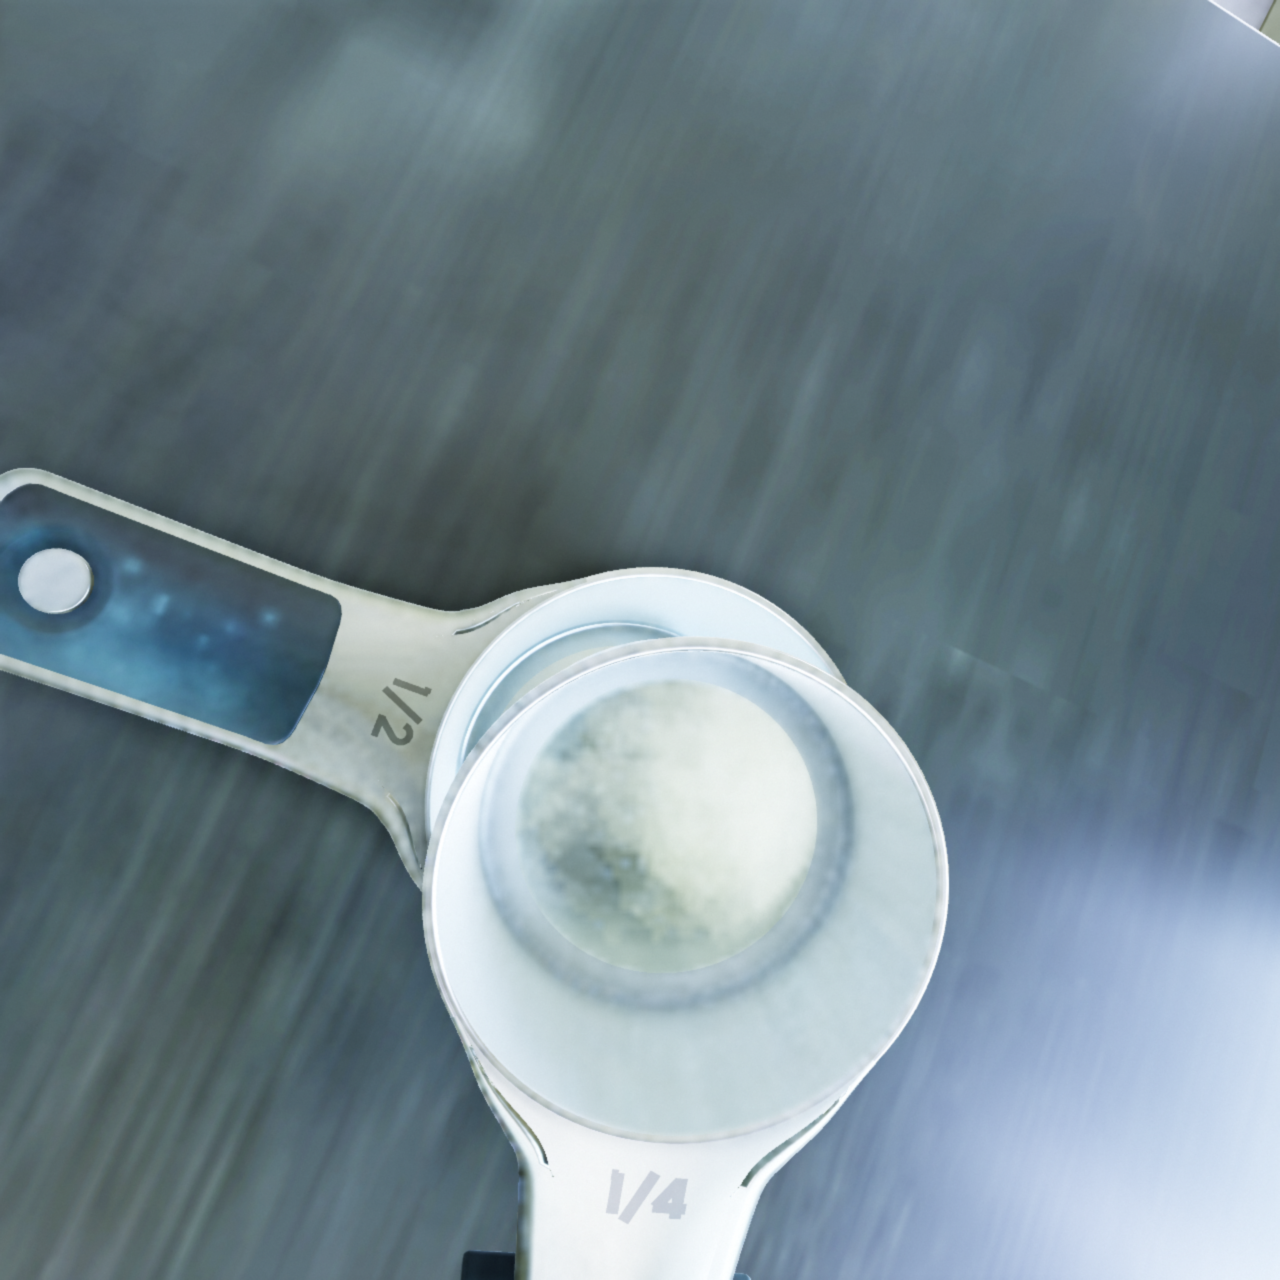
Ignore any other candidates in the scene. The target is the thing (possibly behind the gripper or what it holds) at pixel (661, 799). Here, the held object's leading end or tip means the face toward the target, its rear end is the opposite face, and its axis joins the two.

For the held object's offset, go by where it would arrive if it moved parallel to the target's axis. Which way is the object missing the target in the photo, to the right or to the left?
It's missing it to the left.

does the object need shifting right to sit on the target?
yes

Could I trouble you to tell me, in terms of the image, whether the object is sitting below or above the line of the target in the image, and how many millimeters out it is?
Below, 2.7 mm

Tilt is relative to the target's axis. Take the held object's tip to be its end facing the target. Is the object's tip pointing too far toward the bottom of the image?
No

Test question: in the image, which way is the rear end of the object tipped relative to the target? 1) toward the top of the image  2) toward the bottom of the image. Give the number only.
2

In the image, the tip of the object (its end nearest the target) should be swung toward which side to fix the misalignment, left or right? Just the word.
left

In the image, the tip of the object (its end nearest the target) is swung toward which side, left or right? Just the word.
right

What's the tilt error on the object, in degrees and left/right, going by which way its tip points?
8° right
